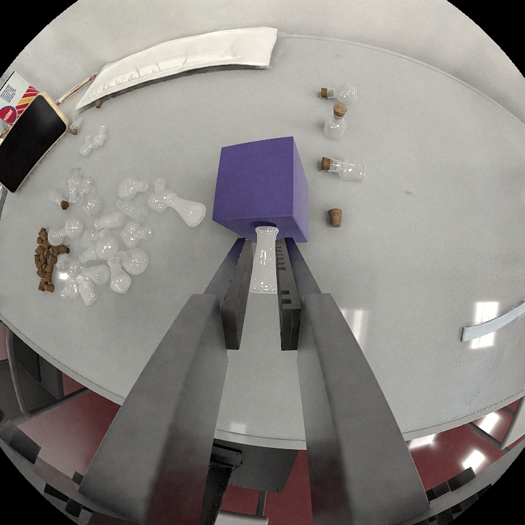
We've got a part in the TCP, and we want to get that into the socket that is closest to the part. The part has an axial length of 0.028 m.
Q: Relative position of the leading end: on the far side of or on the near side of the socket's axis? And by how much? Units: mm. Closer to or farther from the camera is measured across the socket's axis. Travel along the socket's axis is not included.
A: Far side, 4.0 mm
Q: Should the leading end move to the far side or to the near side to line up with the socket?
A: Near side
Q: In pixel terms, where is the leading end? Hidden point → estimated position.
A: (267, 228)
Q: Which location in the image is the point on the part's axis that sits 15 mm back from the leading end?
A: (265, 262)
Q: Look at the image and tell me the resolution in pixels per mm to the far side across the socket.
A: 0.6
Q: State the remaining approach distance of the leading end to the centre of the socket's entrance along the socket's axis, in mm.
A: 0.3 mm
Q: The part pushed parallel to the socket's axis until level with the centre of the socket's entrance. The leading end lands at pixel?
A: (267, 227)
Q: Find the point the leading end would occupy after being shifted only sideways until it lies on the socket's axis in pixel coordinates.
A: (262, 225)
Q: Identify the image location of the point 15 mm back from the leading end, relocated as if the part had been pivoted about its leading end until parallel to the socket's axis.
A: (265, 262)
